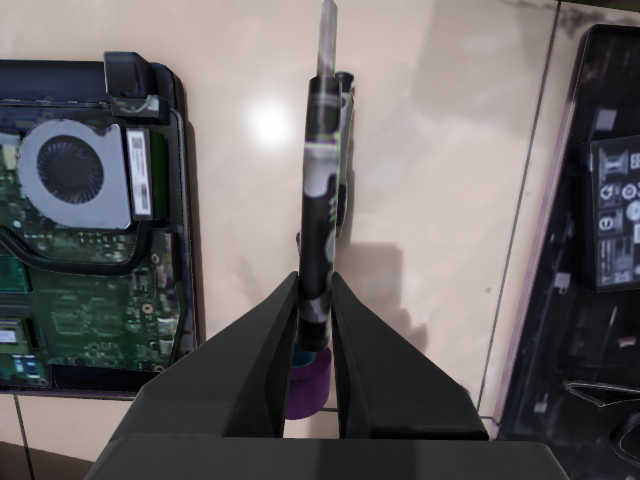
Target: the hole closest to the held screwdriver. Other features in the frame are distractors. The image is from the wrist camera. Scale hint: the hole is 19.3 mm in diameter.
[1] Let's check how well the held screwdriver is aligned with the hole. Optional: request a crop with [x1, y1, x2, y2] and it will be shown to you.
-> [210, 200, 420, 410]
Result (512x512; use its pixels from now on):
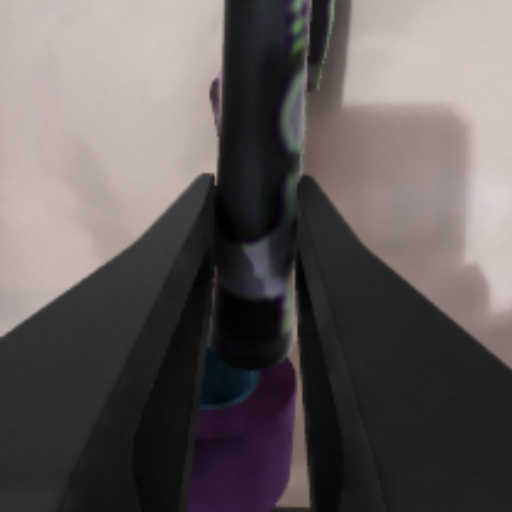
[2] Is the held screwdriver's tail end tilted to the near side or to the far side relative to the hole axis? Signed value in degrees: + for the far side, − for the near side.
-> -9
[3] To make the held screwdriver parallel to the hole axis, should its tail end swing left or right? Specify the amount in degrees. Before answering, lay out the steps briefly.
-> Leading end at (251, 342)
50 mm back along its center line: (260, 129)
If it were straight, that would be at (263, 118)
The difference has a component of 3.7 px left
At about 5.1 px/mm, that's 3.7 / 5.1 = 0.7 mm
Its tail end leans asin(0.7 / 50) = 1° that way, so its leading end points right
Answer: Right, 1 degree
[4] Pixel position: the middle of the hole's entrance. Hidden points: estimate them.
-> (209, 373)
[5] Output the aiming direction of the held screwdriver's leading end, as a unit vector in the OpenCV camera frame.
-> [-0.05, 0.95, 0.32]
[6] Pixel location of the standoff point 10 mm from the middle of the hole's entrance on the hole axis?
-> (211, 332)
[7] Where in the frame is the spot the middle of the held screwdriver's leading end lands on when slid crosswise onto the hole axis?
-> (211, 339)
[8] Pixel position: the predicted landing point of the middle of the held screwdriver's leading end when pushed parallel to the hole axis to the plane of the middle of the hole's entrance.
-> (249, 377)
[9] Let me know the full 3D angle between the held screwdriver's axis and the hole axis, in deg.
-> 9 degrees
